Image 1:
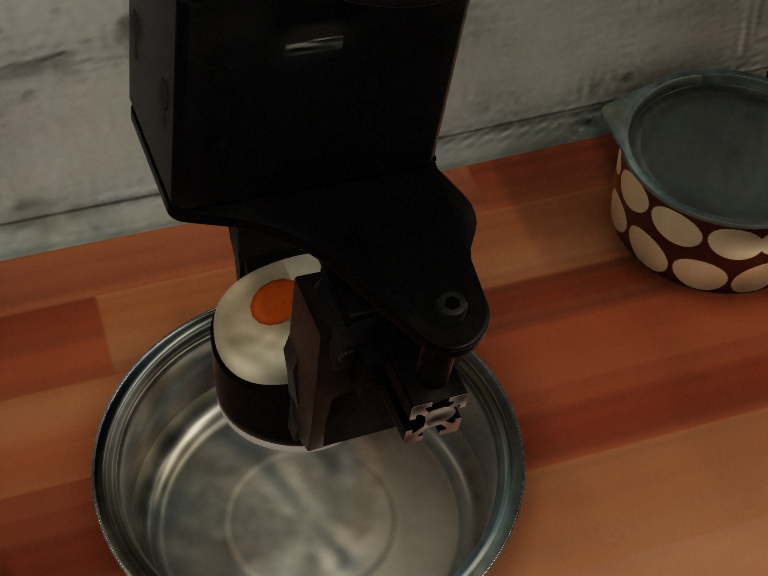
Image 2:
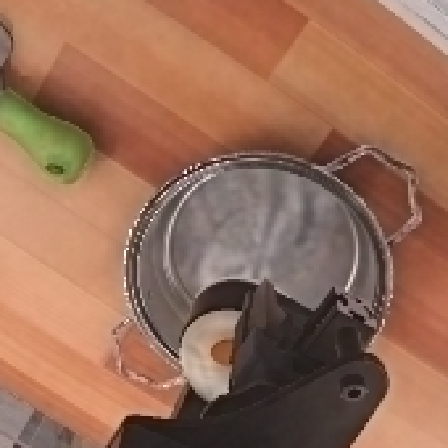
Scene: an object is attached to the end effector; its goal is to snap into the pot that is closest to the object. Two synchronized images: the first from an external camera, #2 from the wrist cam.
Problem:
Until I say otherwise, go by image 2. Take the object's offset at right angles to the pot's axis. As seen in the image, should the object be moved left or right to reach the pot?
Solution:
Right
